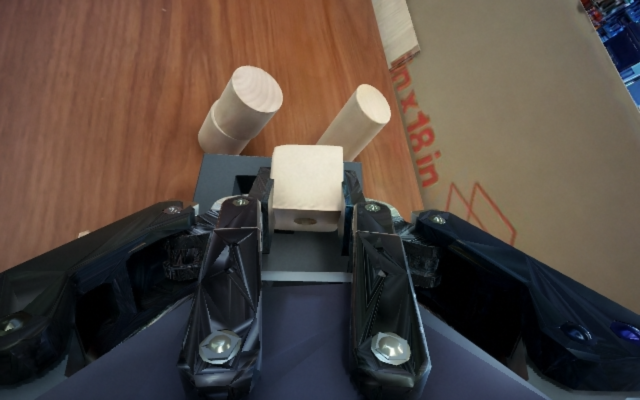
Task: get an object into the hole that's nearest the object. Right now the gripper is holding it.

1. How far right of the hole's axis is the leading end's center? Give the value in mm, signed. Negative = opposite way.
20.2

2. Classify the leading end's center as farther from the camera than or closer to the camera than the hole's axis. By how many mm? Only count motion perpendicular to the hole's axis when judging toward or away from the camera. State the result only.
2.8 mm closer

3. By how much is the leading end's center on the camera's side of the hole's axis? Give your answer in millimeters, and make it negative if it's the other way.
2.8

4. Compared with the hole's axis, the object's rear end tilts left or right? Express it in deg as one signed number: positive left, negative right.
1

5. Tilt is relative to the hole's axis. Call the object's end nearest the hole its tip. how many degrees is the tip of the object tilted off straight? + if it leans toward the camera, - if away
-7°
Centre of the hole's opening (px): [263, 202]
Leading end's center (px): [305, 202]
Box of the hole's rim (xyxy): [225, 173, 297, 234]
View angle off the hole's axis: 28 deg
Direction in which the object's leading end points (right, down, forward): [-0.06, 0.36, 0.93]
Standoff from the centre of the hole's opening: 2.7 mm
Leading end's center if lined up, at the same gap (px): [263, 199]
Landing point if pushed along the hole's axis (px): [305, 204]
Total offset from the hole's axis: 20.4 mm
